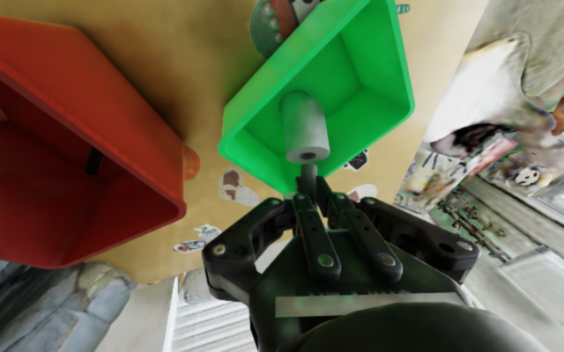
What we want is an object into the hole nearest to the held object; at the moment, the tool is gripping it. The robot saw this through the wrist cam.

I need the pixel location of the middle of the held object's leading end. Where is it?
x=308, y=164
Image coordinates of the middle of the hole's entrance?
x=307, y=156
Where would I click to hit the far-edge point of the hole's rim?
x=307, y=159
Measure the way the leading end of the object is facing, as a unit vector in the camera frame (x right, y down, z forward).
[0.01, -0.98, 0.18]
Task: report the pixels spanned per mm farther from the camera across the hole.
0.4
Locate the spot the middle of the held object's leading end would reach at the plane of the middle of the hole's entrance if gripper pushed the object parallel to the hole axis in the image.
x=307, y=157
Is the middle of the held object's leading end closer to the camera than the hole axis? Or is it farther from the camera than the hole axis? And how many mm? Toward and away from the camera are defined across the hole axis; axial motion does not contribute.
Hard to tell from this view: somewhere between 3.0 mm closer and 8.0 mm farther. I'd look again from closer, or from another side.
